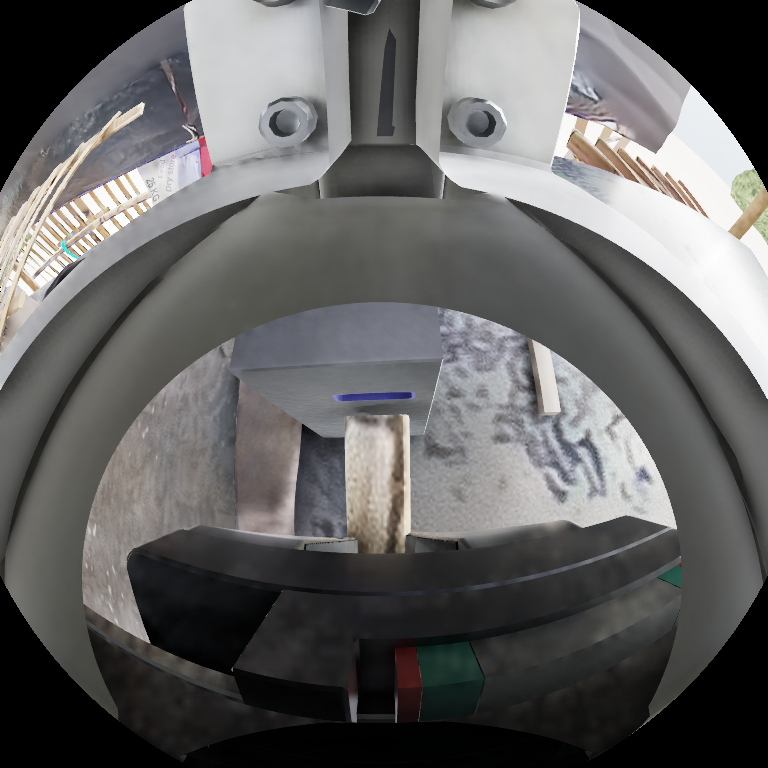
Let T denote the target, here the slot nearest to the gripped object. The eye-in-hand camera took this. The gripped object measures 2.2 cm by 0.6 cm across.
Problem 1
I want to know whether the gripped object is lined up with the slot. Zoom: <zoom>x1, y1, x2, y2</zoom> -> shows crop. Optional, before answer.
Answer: <zoom>250, 360, 540, 650</zoom>
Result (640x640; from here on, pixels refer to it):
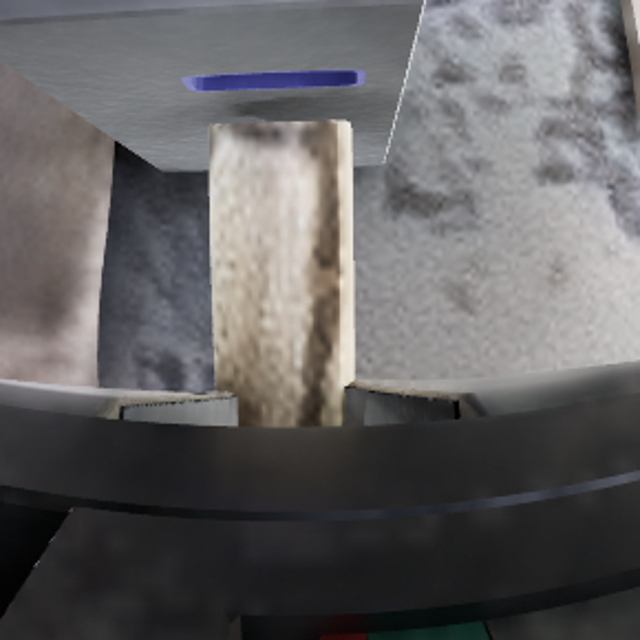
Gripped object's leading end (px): (276, 122)
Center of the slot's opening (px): (273, 80)
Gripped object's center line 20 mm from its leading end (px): (278, 256)
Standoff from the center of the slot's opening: 0.38 cm
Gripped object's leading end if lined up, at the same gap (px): (273, 107)
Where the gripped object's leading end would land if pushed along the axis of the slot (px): (276, 98)
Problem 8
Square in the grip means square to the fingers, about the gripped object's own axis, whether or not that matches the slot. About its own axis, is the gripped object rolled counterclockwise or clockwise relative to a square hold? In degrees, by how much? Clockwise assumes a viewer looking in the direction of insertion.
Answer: 27° counterclockwise
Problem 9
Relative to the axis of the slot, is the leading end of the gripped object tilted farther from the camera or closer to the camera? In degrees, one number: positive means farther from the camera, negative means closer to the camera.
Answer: -13
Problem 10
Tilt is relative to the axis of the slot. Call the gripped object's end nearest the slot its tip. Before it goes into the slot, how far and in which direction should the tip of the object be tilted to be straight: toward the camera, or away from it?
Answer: 13° away from the camera
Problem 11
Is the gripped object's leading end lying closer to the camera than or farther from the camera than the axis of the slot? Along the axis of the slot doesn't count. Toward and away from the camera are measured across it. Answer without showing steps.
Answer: Farther
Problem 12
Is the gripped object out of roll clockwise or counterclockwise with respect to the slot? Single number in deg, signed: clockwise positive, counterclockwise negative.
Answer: -22
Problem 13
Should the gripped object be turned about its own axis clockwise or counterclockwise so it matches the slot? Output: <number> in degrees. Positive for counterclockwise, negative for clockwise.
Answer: -22
